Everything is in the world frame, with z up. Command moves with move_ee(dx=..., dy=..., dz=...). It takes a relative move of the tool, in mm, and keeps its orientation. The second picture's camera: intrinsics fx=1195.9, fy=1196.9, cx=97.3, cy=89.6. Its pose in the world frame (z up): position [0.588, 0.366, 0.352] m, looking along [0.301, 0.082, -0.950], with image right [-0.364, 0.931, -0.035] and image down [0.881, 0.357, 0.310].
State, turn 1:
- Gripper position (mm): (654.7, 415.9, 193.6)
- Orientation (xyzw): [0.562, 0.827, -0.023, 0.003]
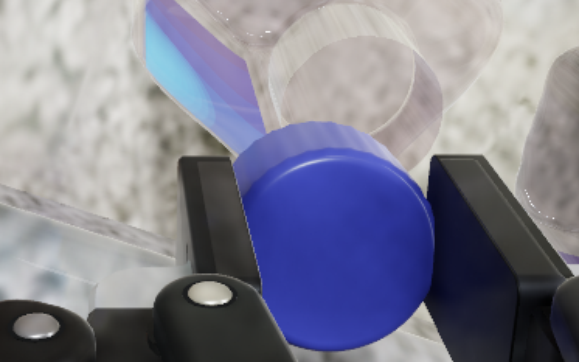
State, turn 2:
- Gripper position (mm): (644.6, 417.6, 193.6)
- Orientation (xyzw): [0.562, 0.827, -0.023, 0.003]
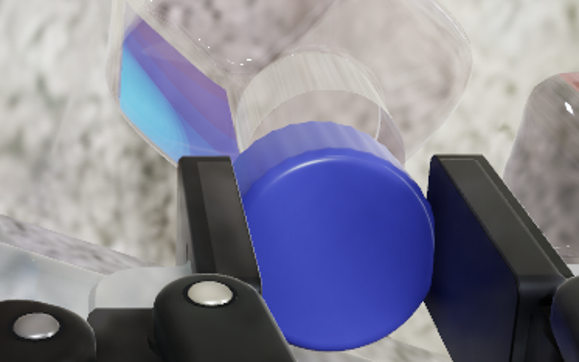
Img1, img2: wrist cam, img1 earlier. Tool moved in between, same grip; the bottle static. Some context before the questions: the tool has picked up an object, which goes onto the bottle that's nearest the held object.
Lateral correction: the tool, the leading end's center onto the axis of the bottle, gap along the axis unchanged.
move_ee(dx=-5.1, dy=1.3, dz=0.0)
